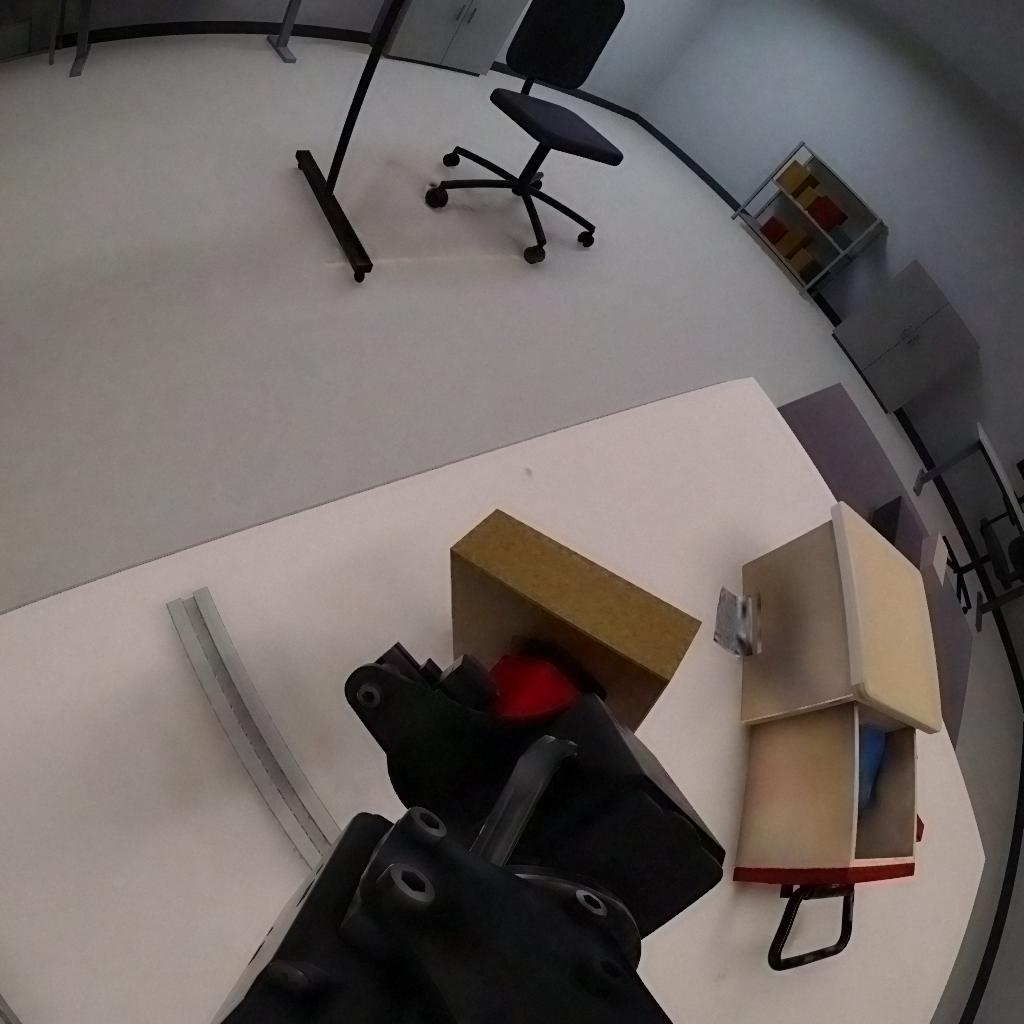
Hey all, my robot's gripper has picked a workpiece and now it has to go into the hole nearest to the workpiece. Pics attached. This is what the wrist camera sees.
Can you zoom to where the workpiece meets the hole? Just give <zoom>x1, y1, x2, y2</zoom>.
<zoom>470, 560, 680, 770</zoom>
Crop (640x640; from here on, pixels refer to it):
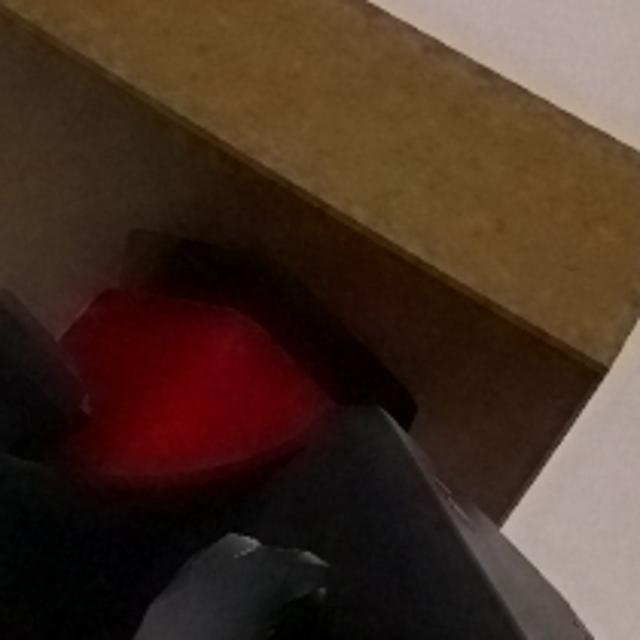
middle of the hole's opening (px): (256, 364)
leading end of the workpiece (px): (223, 406)
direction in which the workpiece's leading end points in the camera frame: [0.56, -0.47, 0.68]
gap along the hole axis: 5.7 mm
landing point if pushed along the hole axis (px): (249, 374)
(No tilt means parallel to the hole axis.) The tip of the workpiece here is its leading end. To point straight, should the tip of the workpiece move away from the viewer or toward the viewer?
toward
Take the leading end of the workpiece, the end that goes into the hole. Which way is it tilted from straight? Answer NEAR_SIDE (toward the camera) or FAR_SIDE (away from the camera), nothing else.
FAR_SIDE
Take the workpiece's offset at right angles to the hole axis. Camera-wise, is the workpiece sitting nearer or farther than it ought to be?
farther
